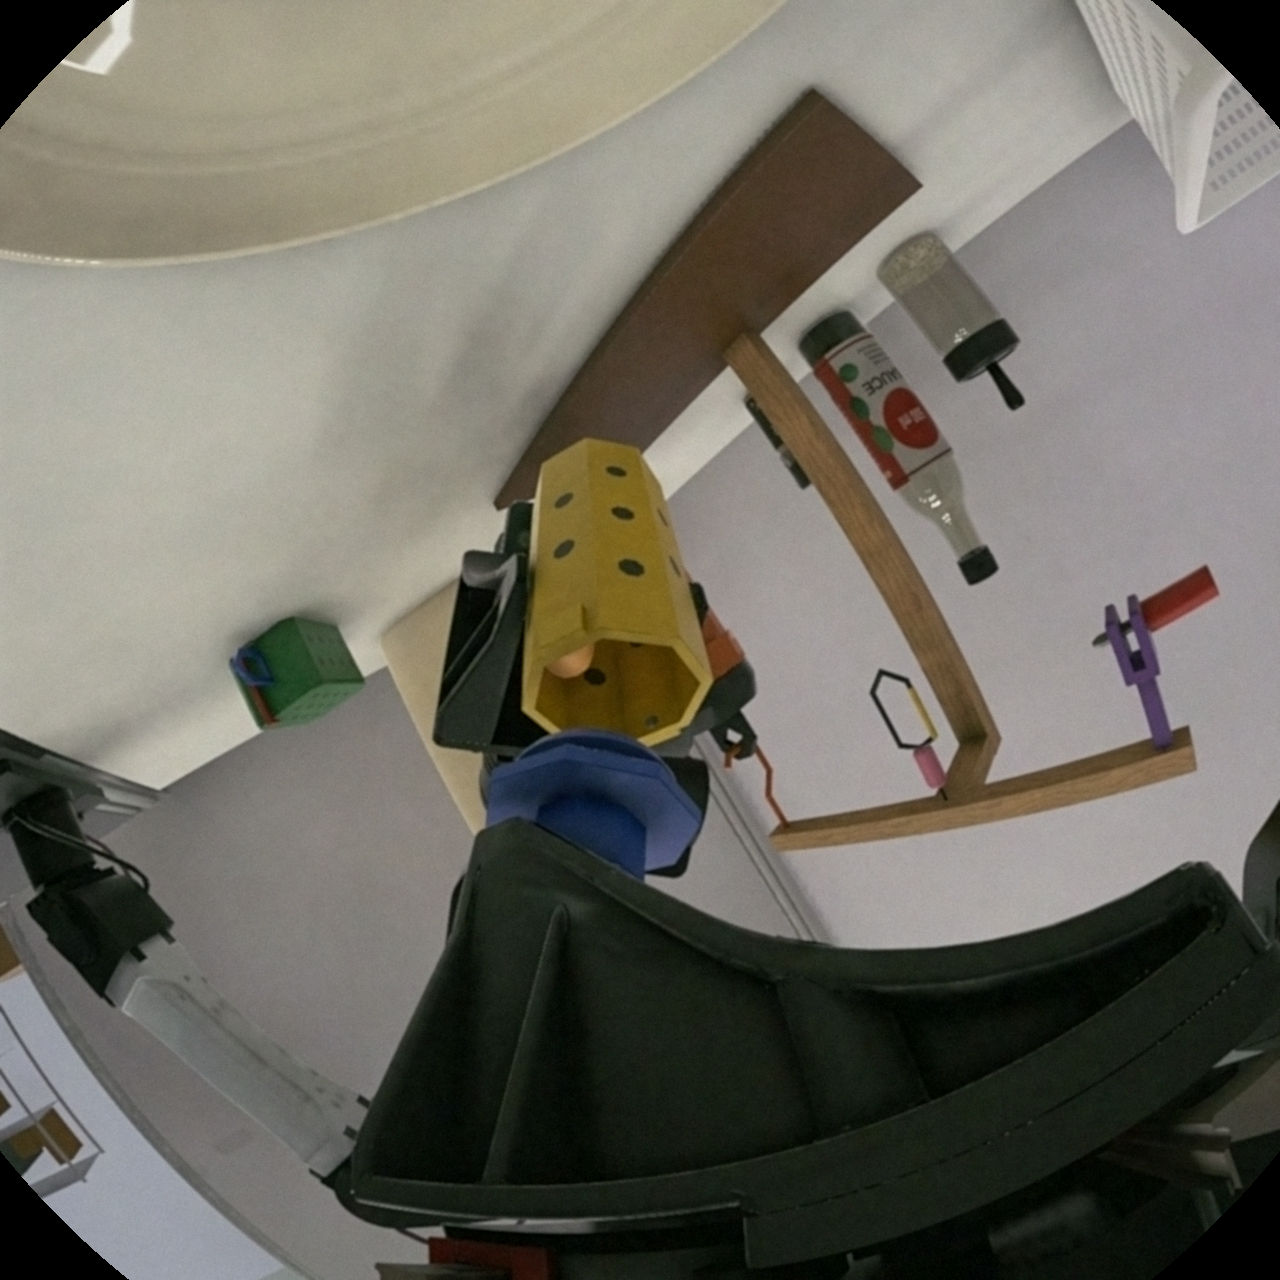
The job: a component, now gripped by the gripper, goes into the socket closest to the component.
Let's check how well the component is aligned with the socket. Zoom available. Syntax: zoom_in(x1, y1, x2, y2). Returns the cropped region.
zoom_in(490, 560, 810, 880)
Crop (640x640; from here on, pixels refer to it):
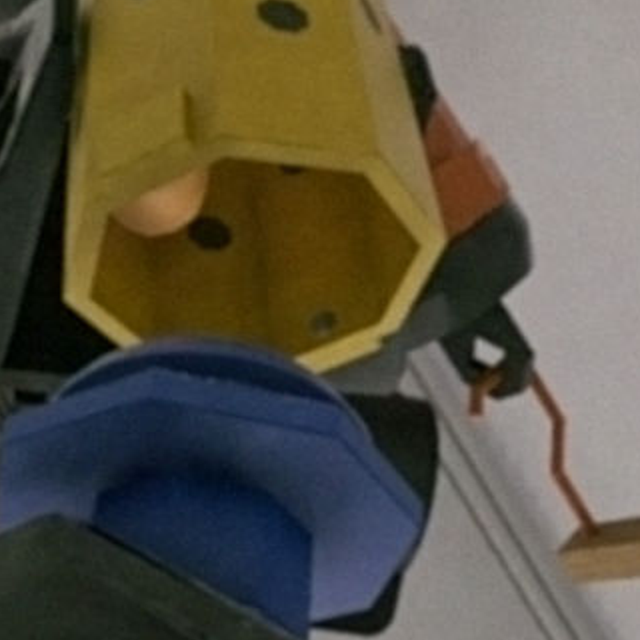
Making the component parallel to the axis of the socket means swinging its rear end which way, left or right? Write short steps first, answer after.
Leading end at [210, 432]
10 mm back along its center line: [201, 500]
If it were straight, that would be at [215, 505]
The difference has a component of 13.0 px left
At about 8.75 px/mm, that's 13.0 / 8.75 = 1.5 mm
Its rear end leans asin(1.5 / 10) = 9° that way, so its leading end points right
Answer: Right
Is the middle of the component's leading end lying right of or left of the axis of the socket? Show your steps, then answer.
Leading end at [210, 432], socket at [254, 272]
Gap along the axis ≈ 20.0 mm
Pushed straight in, it lands at [200, 300]
Its miss has a component of 55.4 px left
Scale that way ≈ 7.78 px/mm
Offset = 55.4 / 7.78 = 7.1 mm
Answer: Left
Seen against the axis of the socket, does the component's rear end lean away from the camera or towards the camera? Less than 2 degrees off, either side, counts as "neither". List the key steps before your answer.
If it were straight, the component would be seen about 59° from end-on
It's seen about 53° from end-on
Its rear end leans 59 - 53 = 6° towards the camera, so its leading end points away from the camera
Answer: Towards
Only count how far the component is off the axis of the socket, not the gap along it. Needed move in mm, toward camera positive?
4.8 mm
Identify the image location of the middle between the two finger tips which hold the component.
[168, 563]
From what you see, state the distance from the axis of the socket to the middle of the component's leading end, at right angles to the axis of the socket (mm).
8.6 mm
